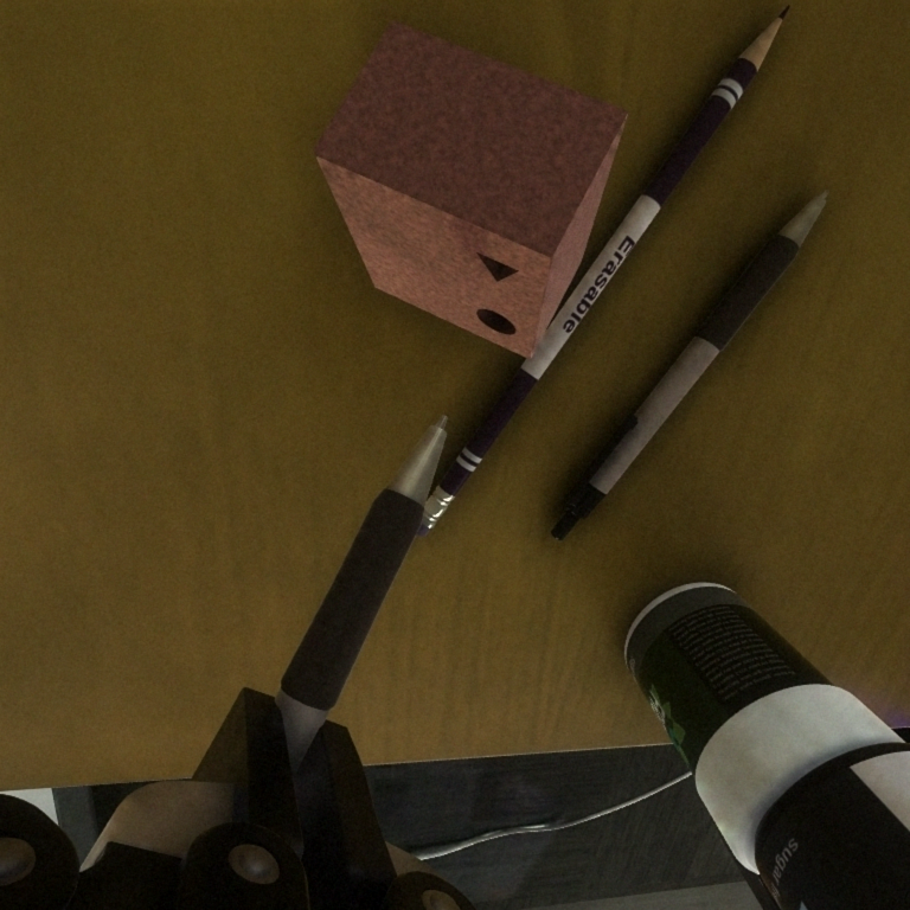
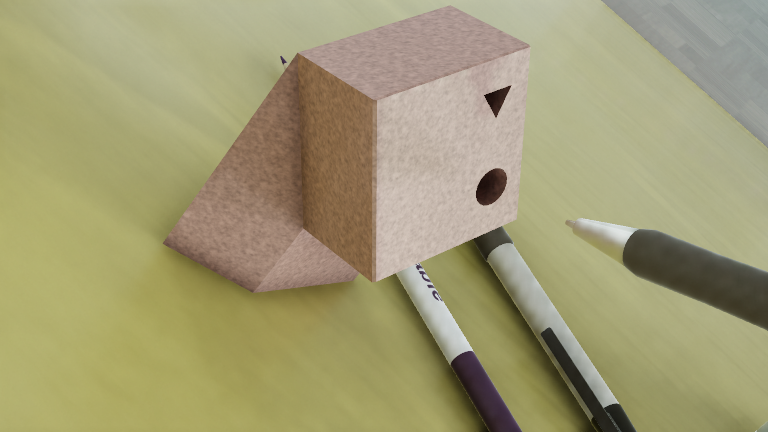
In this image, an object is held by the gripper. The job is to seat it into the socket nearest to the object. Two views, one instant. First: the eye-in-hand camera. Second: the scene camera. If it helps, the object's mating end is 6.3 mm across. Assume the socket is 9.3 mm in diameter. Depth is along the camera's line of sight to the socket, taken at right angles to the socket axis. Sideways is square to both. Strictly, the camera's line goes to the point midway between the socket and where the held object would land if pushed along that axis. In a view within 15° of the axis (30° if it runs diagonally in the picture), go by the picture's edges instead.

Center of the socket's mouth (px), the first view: [496, 322]
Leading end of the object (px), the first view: [445, 416]
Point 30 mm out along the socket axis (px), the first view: [429, 446]
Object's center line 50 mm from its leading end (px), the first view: [326, 659]
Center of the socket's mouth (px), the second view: [491, 186]
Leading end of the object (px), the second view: [566, 222]
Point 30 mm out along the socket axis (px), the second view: [587, 247]
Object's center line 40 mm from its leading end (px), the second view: [726, 284]
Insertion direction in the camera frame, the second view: [-0.61, -0.44, 0.66]
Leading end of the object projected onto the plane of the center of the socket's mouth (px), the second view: [493, 176]
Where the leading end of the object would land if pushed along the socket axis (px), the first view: [497, 317]
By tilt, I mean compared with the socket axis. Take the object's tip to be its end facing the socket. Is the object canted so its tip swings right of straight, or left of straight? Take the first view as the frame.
Left
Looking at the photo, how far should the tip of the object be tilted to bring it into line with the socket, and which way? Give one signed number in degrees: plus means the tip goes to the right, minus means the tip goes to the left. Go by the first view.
2°
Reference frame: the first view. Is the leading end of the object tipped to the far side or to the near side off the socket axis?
Far side
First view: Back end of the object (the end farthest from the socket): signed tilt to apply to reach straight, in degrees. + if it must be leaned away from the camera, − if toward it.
9°
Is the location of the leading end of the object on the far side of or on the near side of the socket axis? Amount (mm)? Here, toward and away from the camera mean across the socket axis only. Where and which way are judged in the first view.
Near side, 3 mm
